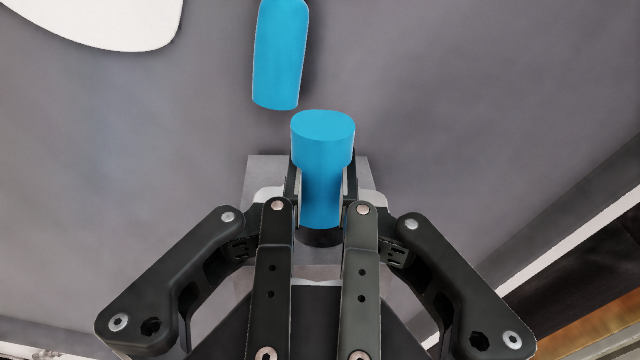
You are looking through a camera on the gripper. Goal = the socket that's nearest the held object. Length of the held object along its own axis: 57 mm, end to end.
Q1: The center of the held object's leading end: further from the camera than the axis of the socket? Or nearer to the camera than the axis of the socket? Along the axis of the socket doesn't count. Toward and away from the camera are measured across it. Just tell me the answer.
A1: further
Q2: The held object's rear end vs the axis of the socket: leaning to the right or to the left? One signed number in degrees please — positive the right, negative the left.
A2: 0.0
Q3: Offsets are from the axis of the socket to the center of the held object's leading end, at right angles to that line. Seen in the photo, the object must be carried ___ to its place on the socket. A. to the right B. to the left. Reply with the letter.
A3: A
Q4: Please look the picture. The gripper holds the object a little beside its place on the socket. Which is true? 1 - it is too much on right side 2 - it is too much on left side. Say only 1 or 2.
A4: 2
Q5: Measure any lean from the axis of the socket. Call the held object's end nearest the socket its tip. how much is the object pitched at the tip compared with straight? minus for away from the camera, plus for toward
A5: -3.7°
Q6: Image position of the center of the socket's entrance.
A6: [320, 230]
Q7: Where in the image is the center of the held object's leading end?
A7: [319, 211]
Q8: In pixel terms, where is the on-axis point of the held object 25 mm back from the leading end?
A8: [321, 178]
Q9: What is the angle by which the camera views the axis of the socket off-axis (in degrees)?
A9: 41.8°
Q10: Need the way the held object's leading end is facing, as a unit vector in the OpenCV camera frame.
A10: [-0.06, 0.72, 0.69]
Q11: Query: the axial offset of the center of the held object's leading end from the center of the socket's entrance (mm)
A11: 12 mm
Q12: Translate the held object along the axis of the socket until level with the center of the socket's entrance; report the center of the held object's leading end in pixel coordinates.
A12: [317, 225]
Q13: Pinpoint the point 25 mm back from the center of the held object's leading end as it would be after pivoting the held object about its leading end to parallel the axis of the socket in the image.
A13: [322, 176]
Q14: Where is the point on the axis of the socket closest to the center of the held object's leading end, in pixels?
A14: [322, 216]
